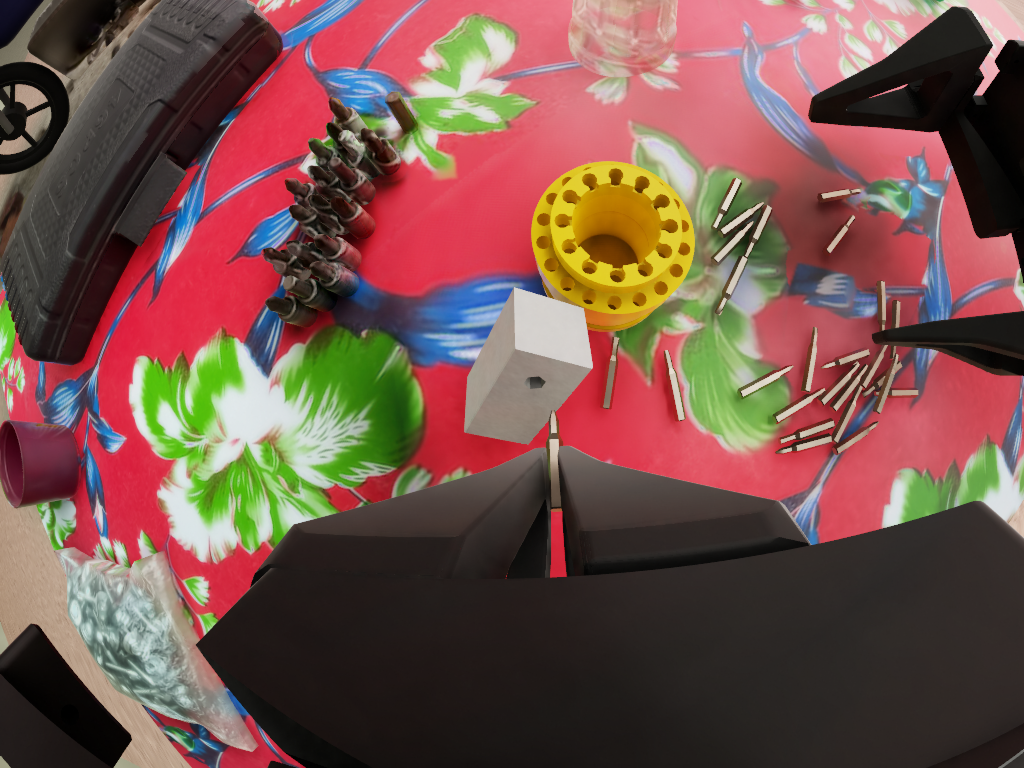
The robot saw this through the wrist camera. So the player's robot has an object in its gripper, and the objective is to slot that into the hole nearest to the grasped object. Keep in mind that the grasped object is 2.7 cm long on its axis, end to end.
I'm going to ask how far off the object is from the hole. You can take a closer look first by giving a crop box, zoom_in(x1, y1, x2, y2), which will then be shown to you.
zoom_in(460, 350, 640, 530)
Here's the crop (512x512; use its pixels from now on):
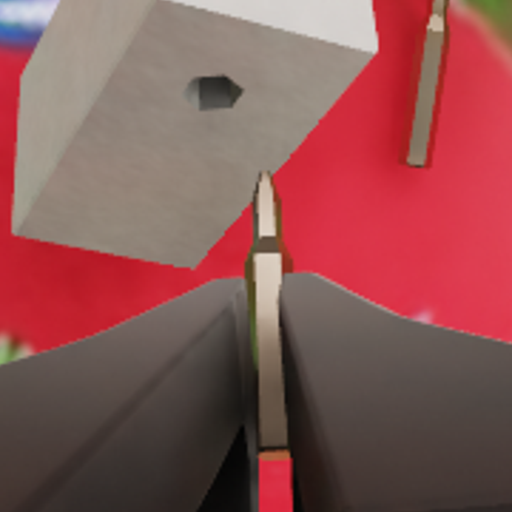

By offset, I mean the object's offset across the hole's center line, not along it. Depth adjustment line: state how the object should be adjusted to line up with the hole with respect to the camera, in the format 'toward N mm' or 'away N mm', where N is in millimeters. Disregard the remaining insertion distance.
toward 6.5 mm

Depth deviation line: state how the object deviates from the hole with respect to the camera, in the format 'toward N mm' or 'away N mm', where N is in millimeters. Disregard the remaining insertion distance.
away 6.5 mm

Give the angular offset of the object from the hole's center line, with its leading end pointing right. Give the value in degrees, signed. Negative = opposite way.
1.4

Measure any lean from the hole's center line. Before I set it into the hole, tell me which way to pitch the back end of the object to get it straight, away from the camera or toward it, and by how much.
Toward the camera by 7.5°

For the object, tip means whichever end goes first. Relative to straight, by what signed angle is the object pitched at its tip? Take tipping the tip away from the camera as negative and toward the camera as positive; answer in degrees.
+7.5°
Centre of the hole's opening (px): x=212, y=93
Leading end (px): x=265, y=172
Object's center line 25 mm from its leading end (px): x=274, y=433
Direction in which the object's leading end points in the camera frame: [0.00, -0.87, 0.49]
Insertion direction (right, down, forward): [-0.01, -0.80, 0.60]
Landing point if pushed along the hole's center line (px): x=262, y=131
